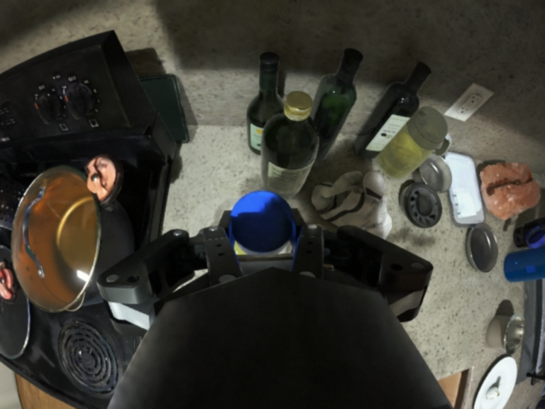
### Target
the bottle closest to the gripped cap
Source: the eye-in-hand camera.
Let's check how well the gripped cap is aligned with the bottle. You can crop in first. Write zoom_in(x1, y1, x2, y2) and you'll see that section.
zoom_in(170, 160, 350, 340)
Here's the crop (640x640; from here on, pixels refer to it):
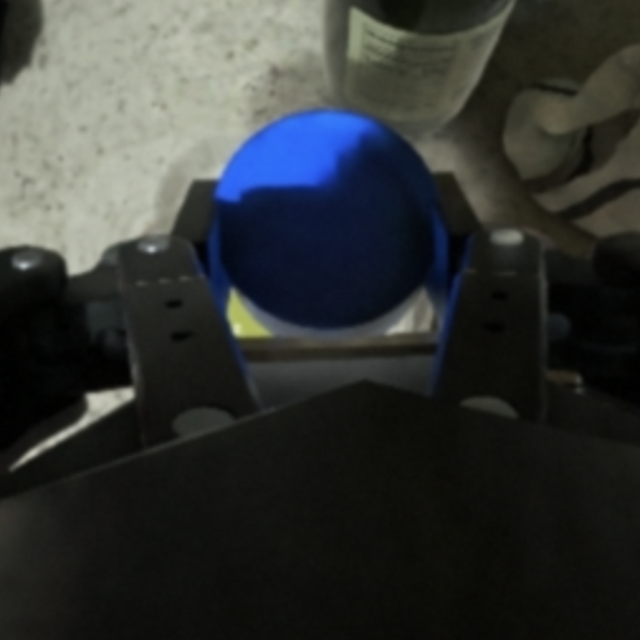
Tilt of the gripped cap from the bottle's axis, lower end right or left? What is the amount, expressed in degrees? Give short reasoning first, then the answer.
Lower end at [327, 251]
20 mm back along its center line: [328, 224]
If it were straight, that would be at [329, 231]
The difference has a component of 1.3 px left
At about 5.39 px/mm, that's 1.3 / 5.39 = 0.2 mm
Its tail end leans asin(0.2 / 20) = 1° that way, so its lower end points right
Answer: right, 1°
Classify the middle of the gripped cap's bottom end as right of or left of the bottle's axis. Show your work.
Lower end at [327, 251], bottle at [228, 207]
Gap along the axis ≈ 22.2 mm
Pushed straight on, it lands at [326, 270]
Its miss has a component of 99.8 px right
Scale that way ≈ 4.27 px/mm
Offset = 99.8 / 4.27 = 23.4 mm
Answer: right
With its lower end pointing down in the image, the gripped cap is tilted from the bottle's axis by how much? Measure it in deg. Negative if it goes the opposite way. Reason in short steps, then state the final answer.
Lower end at [327, 251]
20 mm back along its center line: [328, 224]
If it were straight, that would be at [329, 231]
The difference has a component of 7.3 px up in the image
At about 5.24 px/mm, that's 7.3 / 5.24 = 1.4 mm
Its tail end leans asin(1.4 / 20) = 4° that way, so its lower end points down in the image
Answer: 4
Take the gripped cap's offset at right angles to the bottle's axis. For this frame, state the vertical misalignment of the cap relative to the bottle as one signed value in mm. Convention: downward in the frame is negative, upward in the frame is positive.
-14.7 mm
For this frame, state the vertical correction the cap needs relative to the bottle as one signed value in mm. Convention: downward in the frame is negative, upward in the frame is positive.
+14.7 mm
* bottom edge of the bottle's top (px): [225, 283]
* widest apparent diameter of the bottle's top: 152 px
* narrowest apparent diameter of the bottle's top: 145 px
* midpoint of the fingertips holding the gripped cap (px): [326, 218]
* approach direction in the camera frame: [-0.06, 0.30, 0.95]
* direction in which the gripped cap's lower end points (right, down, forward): [-0.04, 0.36, 0.93]
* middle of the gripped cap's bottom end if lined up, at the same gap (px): [218, 182]
